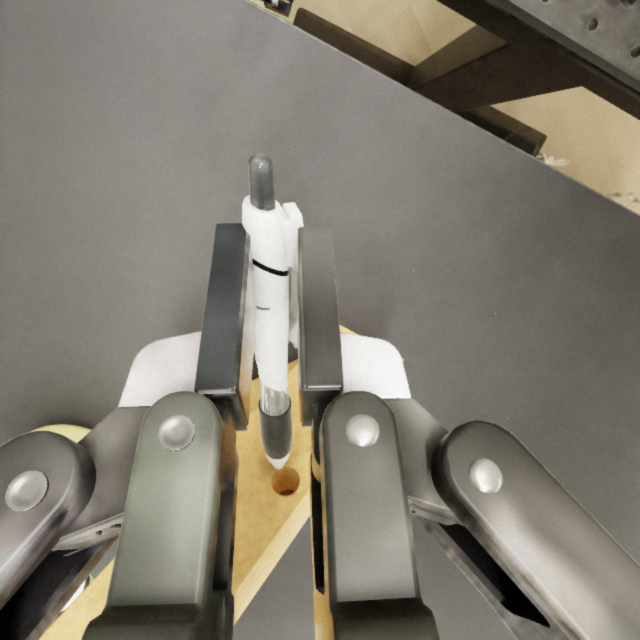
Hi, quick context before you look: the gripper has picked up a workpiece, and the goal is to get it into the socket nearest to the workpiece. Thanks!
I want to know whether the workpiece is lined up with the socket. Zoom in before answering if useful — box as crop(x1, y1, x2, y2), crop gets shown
crop(210, 410, 320, 520)
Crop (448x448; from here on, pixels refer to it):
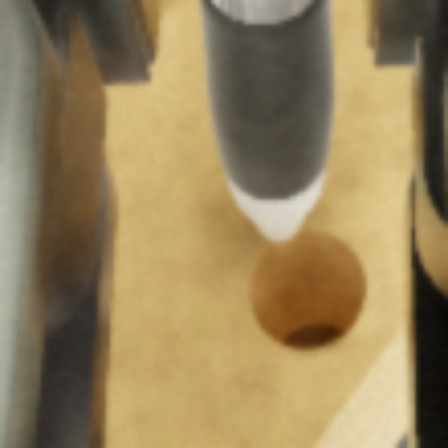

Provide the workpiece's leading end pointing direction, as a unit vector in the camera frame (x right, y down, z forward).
[-0.05, 0.67, 0.74]

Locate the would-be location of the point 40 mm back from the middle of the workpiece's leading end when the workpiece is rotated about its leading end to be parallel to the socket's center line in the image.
(256, 40)

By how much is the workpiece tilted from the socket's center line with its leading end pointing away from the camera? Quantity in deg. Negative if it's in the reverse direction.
1.0

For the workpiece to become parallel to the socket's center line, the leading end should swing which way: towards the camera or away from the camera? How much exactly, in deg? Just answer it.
Towards, 1.0°

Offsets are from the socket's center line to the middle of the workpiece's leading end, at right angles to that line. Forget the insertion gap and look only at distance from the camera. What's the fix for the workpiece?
Move it toward the camera.

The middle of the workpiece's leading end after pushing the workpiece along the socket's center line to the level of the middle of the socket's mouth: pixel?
(280, 227)

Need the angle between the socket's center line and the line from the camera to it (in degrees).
20.9°

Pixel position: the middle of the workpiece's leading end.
(279, 224)

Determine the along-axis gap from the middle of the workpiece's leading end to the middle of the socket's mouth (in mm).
0.8 mm

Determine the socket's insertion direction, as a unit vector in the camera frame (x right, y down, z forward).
[-0.02, 0.68, 0.74]

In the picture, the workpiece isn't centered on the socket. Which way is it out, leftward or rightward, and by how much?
Leftward, 2.2 mm

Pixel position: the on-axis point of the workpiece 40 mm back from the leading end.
(269, 46)

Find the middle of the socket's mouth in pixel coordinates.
(308, 288)

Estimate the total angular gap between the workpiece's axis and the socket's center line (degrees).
1.8°
